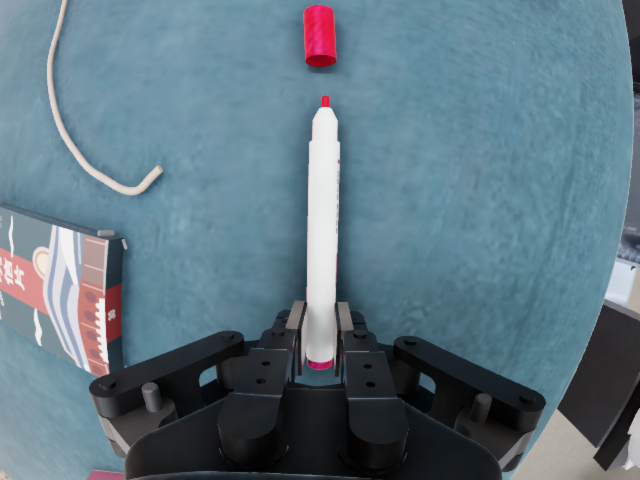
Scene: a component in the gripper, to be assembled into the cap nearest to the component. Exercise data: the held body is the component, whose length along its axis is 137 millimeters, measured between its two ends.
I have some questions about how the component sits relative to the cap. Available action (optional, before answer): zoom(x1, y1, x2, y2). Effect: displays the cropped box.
zoom(260, 30, 410, 180)
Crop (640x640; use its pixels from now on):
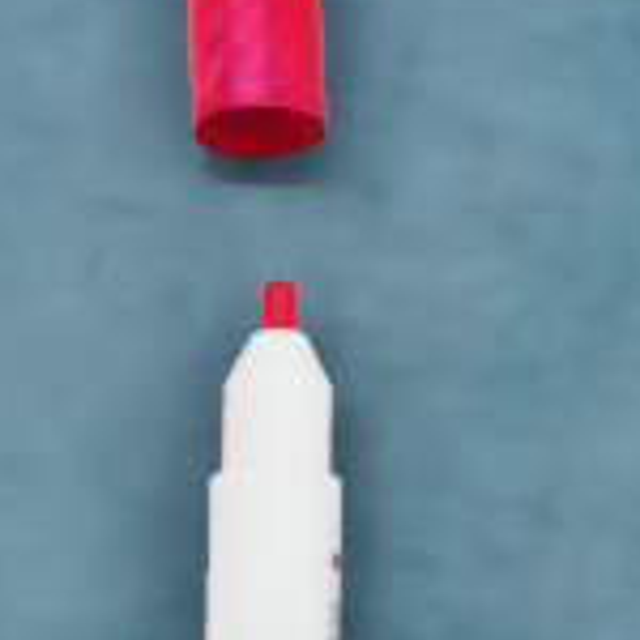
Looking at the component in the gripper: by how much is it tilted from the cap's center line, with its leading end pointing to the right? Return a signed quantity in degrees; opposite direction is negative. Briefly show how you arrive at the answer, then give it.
Leading end at (280, 280)
30 mm back along its center line: (274, 532)
If it were straight, that would be at (290, 533)
The difference has a component of 15.9 px to the left
At about 8.98 px/mm, that's 15.9 / 8.98 = 1.8 mm
Its back end leans asin(1.8 / 30) = 3° that way, so its leading end points to the right
Answer: 3
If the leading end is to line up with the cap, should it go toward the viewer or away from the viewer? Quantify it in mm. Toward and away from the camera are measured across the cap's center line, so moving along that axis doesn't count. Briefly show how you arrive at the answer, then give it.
Leading end at (280, 280), cap at (260, 133)
Gap along the axis ≈ 19.2 mm
Pushed straight in, it lands at (273, 132)
Its miss has a component of 0.6 px toward the viewer
Scale that way ≈ 3.37 px/mm
Offset = 0.6 / 3.37 = 0.2 mm
Answer: Away, 0.2 mm
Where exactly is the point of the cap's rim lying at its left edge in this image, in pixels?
(201, 136)
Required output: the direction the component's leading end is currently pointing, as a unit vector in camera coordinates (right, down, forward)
[0.02, -0.99, -0.11]
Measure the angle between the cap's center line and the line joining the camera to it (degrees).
65 deg
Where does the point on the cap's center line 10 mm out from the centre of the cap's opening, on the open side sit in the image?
(263, 209)
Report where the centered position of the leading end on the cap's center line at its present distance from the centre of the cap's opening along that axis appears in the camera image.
(266, 281)
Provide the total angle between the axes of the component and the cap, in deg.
4 deg
